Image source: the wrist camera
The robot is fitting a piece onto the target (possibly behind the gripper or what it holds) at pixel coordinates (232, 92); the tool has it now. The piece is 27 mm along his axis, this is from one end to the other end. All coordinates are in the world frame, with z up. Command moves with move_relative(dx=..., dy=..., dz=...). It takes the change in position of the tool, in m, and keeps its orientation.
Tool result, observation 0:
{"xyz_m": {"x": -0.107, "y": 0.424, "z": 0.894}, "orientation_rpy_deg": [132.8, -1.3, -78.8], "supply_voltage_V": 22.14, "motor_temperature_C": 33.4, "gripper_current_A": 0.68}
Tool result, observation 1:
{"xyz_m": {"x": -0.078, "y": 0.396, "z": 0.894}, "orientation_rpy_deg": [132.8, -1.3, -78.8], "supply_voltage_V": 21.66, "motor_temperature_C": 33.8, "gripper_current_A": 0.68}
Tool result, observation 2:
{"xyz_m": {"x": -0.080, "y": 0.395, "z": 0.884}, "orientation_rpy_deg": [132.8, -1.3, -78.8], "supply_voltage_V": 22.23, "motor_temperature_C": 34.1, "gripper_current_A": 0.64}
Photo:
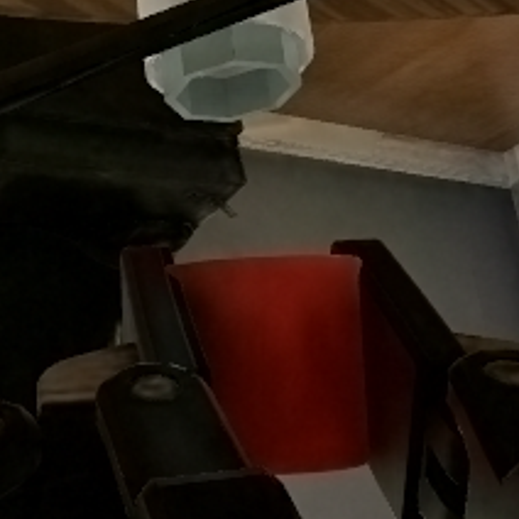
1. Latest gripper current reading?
0.64 A

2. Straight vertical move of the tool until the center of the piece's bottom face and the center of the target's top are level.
move_relative(dx=0.000, dy=0.000, dz=-0.025)

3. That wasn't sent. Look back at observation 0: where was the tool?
{"x": -0.107, "y": 0.424, "z": 0.894}
